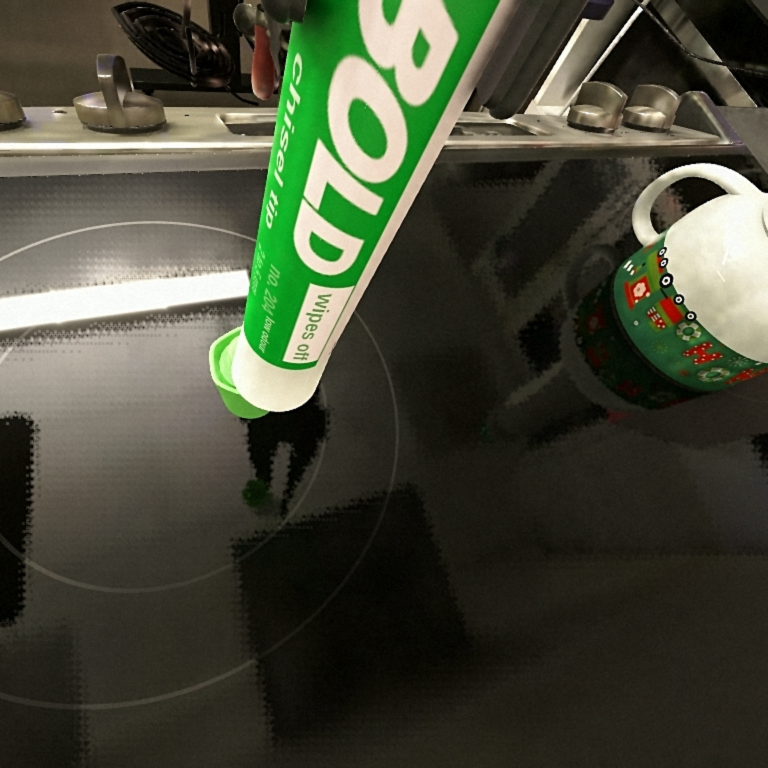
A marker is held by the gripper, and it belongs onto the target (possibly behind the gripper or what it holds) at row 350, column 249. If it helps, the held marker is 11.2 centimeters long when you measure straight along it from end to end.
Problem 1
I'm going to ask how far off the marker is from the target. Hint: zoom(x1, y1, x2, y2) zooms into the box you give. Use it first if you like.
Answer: zoom(140, 260, 340, 460)
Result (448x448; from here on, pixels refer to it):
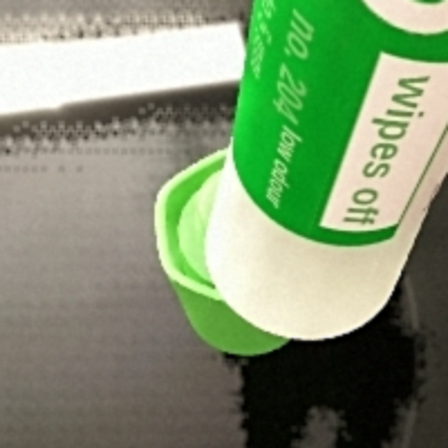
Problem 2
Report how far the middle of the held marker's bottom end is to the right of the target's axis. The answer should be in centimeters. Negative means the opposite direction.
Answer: 0.60
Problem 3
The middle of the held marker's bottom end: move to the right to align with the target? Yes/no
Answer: No
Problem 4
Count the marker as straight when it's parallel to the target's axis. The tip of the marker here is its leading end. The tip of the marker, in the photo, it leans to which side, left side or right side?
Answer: left
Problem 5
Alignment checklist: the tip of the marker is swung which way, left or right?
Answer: left
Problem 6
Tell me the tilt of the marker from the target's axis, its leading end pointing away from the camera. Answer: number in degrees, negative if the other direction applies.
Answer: -3
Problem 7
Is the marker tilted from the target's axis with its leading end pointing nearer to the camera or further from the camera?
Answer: Nearer
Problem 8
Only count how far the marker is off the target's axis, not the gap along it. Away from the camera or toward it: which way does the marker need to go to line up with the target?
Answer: away
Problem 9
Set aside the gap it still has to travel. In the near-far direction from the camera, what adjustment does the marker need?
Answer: Move it farther from the camera.
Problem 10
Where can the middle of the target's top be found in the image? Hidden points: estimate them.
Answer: (244, 203)
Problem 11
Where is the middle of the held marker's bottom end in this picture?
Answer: (305, 252)
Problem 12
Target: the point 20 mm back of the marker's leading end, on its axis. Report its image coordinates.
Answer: (342, 146)
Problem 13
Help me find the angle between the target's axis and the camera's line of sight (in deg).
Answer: 26°
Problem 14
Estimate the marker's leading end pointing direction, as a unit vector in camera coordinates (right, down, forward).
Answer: [-0.36, 0.42, 0.83]
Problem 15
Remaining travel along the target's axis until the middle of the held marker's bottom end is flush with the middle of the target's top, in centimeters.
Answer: 0.29 cm
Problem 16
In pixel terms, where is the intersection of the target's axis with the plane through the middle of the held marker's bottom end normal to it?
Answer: (243, 190)
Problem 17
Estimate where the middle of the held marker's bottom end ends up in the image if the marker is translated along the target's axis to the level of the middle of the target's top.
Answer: (304, 263)
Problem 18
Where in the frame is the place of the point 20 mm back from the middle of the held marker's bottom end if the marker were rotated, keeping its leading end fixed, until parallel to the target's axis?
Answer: (313, 156)
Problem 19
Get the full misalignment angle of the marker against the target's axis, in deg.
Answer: 7°
